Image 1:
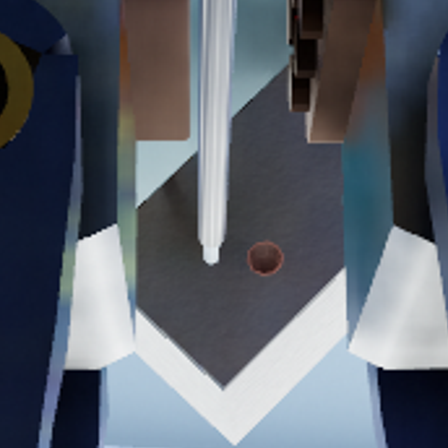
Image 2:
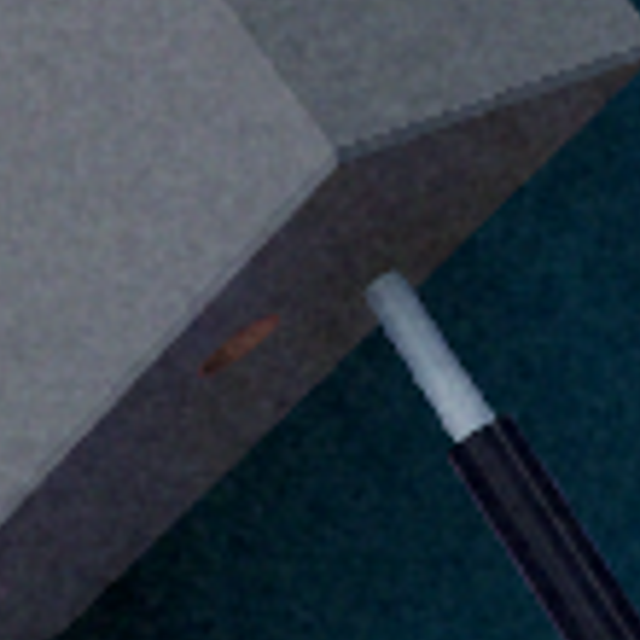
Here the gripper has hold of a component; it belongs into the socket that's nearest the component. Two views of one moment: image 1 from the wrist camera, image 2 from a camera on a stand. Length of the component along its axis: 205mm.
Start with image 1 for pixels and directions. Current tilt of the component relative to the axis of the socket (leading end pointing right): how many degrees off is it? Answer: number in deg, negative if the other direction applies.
-4
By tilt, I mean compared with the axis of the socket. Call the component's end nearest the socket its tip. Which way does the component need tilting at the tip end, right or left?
Right
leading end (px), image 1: (211, 257)
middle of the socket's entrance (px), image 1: (265, 258)
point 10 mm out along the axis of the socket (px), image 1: (263, 236)
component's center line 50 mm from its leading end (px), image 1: (214, 127)
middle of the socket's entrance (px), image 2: (239, 346)
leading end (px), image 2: (381, 282)
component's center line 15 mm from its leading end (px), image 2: (527, 511)
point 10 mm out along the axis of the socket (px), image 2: (344, 491)
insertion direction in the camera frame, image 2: [-0.57, -0.81, 0.13]
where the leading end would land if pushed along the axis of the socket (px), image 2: (362, 257)
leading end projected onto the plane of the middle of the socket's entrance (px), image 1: (211, 260)
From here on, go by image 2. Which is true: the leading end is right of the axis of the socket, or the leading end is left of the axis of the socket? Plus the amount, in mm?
right, 8.3 mm
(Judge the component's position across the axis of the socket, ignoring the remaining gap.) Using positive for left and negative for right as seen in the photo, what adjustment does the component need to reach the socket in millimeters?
+8.3 mm
